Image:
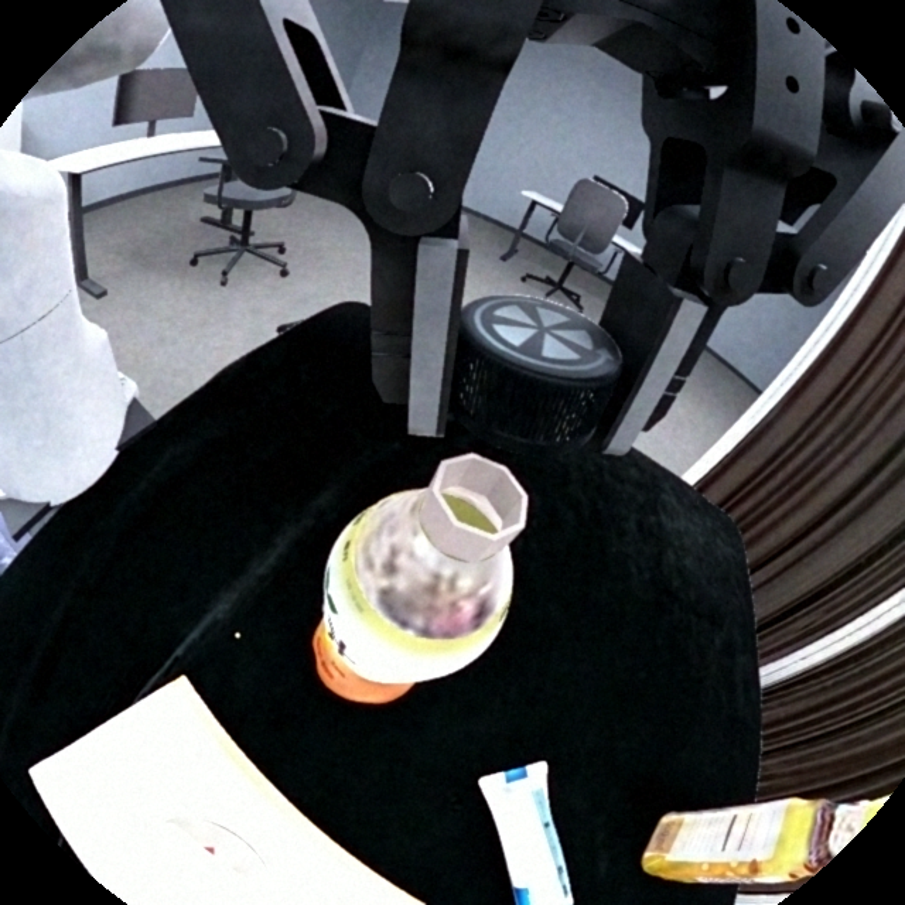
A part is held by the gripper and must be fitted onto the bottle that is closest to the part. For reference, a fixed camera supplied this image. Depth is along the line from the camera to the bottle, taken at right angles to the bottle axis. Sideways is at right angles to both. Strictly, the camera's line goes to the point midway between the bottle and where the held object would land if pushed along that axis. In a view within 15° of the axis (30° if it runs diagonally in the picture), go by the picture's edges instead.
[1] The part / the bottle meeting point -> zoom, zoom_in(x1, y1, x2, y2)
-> zoom_in(320, 210, 690, 580)
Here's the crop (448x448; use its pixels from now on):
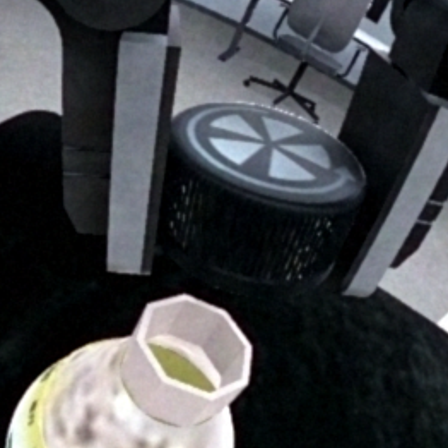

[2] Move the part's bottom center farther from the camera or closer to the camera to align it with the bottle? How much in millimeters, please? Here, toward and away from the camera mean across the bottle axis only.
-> 1.9 mm closer

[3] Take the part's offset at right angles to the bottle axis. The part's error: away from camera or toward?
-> Away from the camera.

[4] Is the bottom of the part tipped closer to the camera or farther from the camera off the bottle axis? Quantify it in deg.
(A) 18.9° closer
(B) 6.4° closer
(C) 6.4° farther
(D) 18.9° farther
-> C

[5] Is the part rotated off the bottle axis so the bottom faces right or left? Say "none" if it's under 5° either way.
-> Right

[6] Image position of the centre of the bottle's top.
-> (197, 343)

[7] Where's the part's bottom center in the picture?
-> (244, 227)

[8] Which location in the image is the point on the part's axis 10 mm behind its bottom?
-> (260, 178)

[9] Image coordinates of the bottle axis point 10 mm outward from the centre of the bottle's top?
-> (218, 312)

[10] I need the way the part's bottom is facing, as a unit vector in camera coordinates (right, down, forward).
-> [-0.13, 0.67, 0.73]

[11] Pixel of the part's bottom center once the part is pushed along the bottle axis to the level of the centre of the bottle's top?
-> (184, 326)
